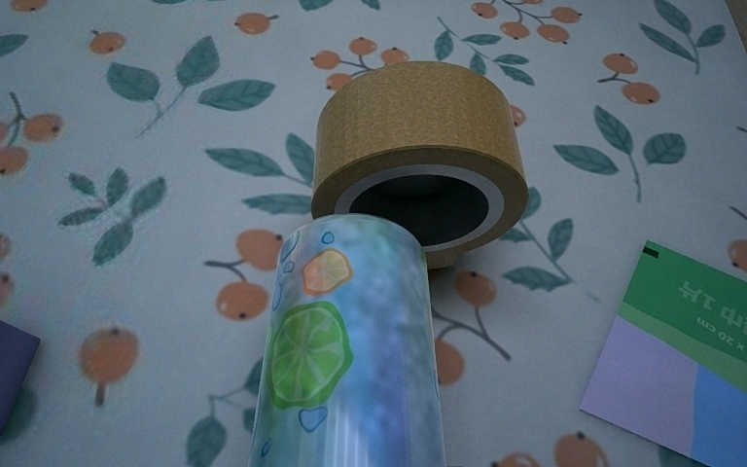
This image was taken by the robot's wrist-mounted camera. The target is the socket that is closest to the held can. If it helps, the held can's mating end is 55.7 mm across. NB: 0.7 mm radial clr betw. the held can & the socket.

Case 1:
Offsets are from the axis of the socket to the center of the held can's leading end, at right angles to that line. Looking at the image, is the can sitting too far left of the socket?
Yes
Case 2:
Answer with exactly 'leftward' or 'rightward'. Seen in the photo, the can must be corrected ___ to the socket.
rightward
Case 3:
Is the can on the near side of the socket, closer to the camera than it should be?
Yes
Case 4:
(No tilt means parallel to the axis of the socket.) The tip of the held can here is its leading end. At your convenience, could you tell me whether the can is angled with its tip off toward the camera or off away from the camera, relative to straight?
Away
